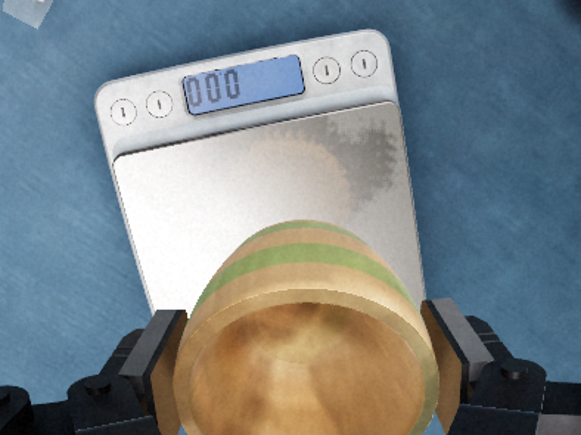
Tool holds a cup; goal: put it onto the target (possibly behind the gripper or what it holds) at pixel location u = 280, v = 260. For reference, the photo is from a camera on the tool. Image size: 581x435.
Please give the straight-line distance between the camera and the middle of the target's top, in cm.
22.1 cm
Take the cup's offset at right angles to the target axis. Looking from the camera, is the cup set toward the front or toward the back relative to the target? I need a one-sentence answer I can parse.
It is set toward the front.
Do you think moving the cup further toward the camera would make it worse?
Yes
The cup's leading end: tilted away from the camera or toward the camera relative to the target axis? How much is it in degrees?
5.1 deg toward
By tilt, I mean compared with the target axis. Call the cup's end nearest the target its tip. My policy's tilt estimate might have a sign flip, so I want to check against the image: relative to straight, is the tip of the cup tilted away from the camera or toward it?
The tip is tilted toward the camera.
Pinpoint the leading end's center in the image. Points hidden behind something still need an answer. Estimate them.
(303, 295)
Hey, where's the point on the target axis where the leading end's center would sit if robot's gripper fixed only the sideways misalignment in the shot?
(287, 322)
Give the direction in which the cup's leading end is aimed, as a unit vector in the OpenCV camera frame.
[-0.04, -0.37, 0.93]
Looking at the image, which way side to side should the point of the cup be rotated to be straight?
Left
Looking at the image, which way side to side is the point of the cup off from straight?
Right
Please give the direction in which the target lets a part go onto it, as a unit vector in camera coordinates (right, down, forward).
[-0.10, -0.28, 0.96]
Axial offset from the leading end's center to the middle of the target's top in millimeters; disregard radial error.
45.8 mm
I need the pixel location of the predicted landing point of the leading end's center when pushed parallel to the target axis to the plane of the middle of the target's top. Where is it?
(293, 237)
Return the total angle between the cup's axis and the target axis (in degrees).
6.5
